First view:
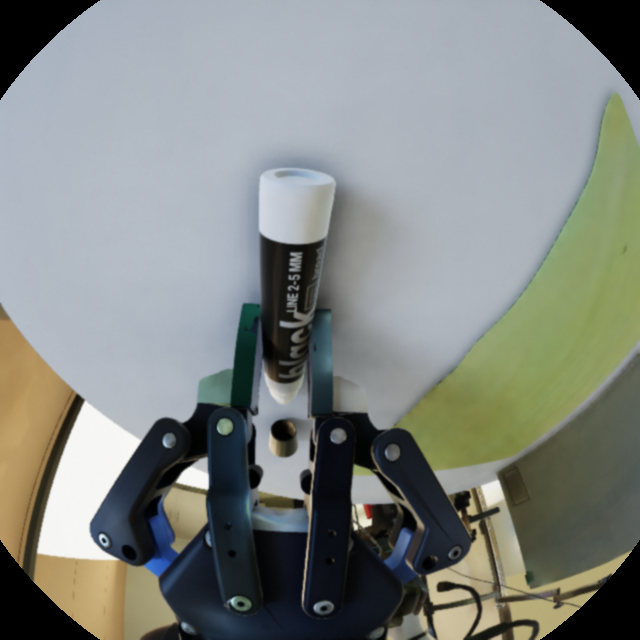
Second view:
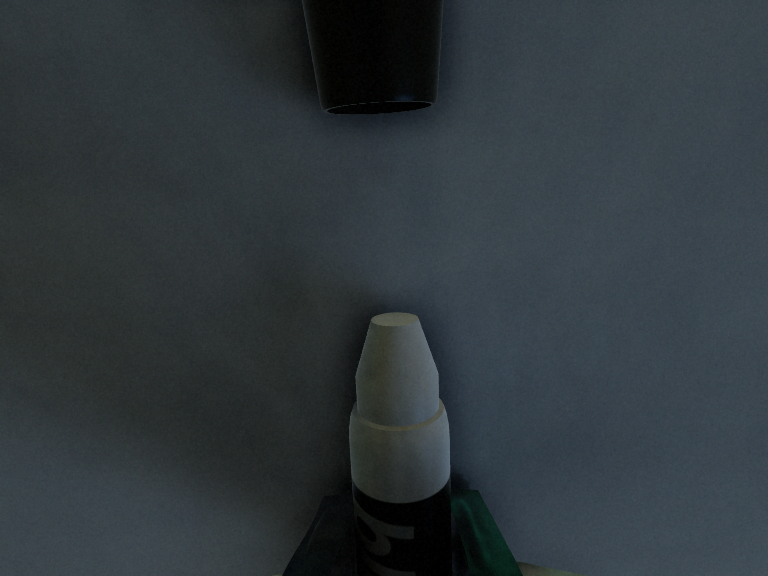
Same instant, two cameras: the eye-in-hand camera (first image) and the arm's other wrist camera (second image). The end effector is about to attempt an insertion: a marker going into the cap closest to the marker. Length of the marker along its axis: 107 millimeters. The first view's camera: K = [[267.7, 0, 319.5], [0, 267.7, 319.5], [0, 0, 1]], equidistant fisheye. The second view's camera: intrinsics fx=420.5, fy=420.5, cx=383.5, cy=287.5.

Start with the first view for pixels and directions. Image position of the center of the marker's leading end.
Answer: (283, 397)
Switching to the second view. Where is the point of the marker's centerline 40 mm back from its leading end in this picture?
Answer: (402, 521)
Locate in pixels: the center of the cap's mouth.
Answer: (379, 108)
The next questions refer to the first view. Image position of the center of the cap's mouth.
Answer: (283, 430)
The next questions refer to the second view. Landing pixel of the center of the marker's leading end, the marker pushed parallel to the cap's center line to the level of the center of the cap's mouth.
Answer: (382, 109)
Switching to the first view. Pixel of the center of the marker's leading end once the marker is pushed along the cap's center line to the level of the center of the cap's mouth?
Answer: (283, 426)
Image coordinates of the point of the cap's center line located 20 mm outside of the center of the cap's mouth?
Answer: (283, 413)
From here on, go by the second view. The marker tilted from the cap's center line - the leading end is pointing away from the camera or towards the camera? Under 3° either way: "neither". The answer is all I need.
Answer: Away
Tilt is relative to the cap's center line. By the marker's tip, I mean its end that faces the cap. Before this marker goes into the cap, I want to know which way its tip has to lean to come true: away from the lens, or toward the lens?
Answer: Toward the lens
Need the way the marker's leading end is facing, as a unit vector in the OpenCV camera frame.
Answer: [-0.04, -0.98, -0.21]
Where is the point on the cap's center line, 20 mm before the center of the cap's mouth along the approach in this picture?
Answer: (387, 247)
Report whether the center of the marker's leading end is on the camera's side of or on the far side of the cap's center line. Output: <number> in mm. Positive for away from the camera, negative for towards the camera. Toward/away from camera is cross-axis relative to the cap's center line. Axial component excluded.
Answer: 2.2
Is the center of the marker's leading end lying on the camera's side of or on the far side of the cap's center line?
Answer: Far side
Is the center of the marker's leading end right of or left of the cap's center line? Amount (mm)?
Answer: Right, 0.5 mm
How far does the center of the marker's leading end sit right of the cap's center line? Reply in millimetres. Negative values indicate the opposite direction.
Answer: 0.5
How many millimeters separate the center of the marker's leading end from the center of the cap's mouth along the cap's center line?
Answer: 32.7 mm
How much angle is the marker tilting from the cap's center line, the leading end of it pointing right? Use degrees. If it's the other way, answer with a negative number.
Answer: 1
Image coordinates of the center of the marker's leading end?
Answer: (394, 318)
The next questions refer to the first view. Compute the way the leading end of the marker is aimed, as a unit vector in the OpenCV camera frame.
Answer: [-0.13, 0.71, 0.69]
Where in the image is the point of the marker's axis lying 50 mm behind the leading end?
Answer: (285, 332)
